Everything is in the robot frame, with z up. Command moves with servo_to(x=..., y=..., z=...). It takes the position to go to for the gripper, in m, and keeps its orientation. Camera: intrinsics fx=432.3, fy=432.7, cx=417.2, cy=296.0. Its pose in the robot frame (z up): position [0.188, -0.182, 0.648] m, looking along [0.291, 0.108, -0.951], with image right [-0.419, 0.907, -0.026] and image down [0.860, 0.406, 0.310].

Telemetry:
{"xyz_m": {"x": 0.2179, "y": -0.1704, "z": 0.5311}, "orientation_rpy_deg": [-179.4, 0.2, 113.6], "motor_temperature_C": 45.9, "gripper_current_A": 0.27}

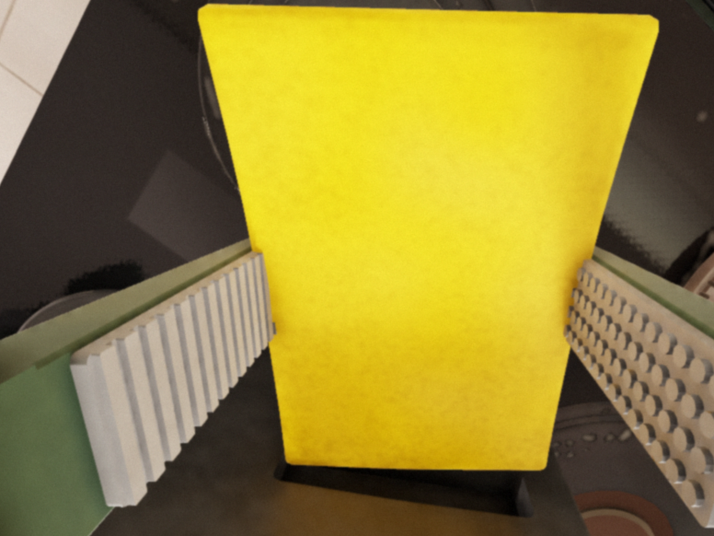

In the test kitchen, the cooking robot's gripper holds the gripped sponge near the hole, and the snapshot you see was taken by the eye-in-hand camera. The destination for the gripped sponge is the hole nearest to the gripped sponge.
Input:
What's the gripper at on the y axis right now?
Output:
-0.1704
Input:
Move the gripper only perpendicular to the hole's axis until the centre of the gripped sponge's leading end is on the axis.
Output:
servo_to(x=0.2183, y=-0.1718, z=0.5339)
